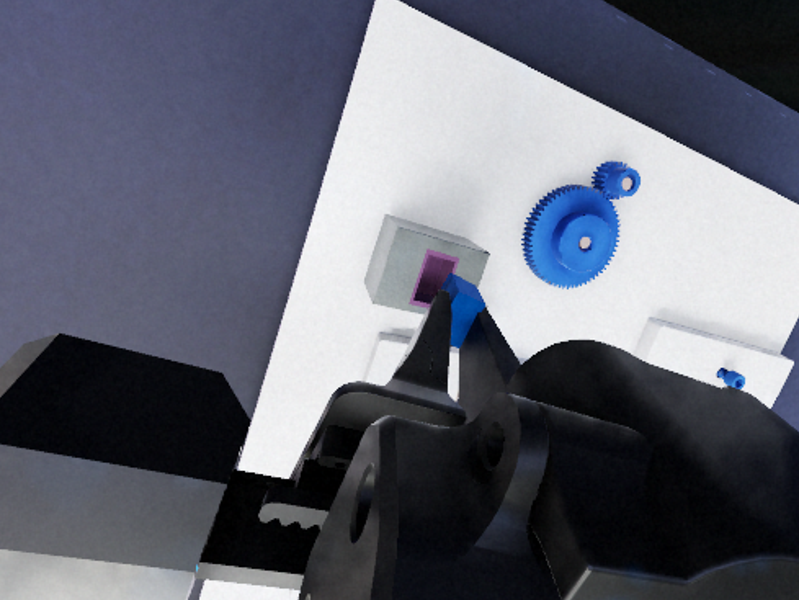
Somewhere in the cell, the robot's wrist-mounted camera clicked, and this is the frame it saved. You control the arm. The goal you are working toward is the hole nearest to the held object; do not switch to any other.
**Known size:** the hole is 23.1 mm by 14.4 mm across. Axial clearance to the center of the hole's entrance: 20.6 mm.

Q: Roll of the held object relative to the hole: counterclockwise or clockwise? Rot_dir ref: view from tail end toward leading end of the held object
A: clockwise
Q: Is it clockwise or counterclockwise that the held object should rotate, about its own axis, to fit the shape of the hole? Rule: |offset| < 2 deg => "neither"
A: counterclockwise
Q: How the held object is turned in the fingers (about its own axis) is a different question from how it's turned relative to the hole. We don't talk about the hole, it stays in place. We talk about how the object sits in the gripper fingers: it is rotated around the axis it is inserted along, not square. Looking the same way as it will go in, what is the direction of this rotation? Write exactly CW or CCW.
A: CW
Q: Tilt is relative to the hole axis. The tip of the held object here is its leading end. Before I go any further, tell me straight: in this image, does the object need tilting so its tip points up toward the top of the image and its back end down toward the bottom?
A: No
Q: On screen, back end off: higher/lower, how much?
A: Lower, 4.3°
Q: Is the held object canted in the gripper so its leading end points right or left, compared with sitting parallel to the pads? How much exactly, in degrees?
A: 0.2 deg left
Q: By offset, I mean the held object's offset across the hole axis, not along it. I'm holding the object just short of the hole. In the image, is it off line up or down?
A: up
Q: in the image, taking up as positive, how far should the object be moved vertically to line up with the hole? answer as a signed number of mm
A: -1.9 mm
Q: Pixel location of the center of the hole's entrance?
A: [434, 281]
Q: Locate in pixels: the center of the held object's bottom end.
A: [448, 291]
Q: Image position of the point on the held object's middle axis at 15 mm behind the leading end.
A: [454, 307]
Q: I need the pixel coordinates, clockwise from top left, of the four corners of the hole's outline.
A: [428, 254], [456, 262], [440, 306], [412, 300]
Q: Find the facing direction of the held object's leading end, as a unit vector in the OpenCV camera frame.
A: [-0.16, -0.35, 0.92]
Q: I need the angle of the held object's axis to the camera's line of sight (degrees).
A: 26.5
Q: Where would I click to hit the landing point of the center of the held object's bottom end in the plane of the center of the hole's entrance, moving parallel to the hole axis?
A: [435, 277]
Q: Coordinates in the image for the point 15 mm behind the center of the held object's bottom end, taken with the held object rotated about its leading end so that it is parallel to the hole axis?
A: [459, 304]
